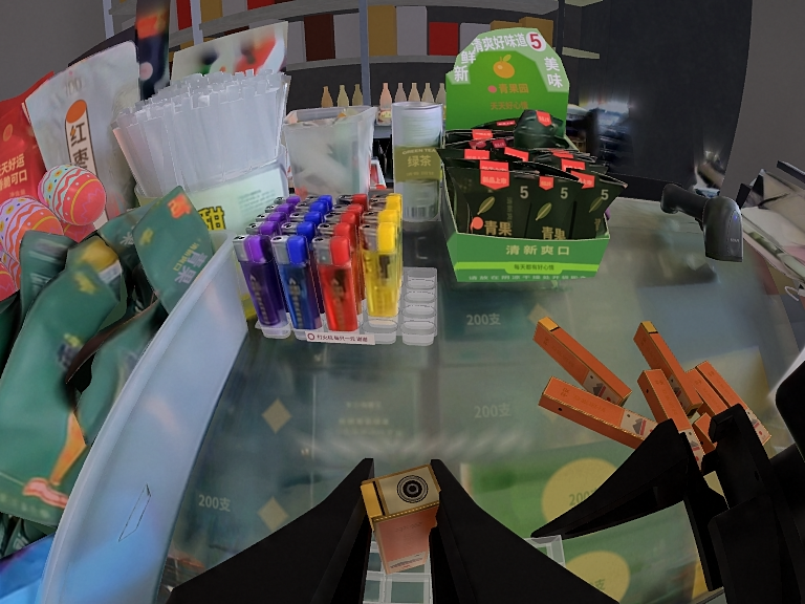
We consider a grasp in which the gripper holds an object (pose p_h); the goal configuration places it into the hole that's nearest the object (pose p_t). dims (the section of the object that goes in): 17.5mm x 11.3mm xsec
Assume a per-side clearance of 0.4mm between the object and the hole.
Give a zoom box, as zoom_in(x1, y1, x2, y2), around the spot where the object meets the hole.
zoom_in(360, 490, 470, 600)
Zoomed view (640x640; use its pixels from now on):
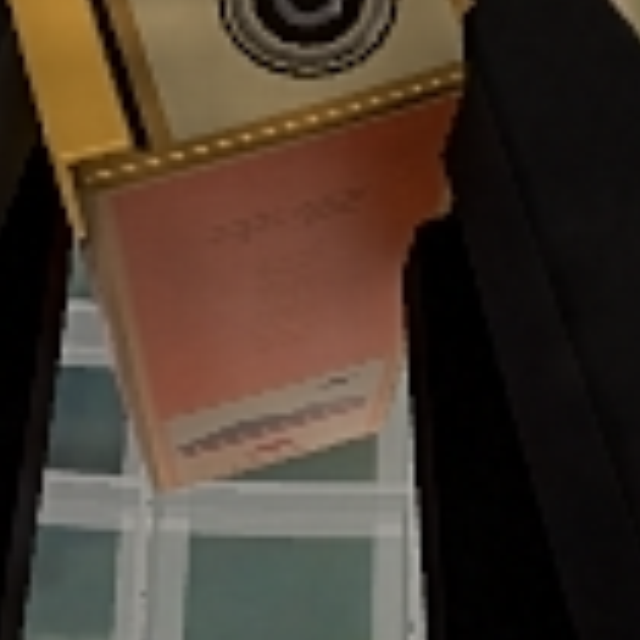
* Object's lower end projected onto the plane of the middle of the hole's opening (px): [248, 398]
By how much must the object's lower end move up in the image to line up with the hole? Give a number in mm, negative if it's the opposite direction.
0
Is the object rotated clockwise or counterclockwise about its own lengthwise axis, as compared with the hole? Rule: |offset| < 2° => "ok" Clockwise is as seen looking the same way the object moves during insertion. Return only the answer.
Counterclockwise
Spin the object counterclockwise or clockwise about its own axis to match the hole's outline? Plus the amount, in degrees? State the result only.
Clockwise, 19°
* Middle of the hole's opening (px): [284, 401]
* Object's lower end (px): [247, 396]
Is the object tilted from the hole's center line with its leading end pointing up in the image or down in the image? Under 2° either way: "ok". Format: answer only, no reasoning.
ok
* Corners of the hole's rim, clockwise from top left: [162, 319], [409, 321], [411, 482], [155, 480]
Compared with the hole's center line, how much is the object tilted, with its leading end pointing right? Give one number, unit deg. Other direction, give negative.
-1
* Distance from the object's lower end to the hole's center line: 3 mm
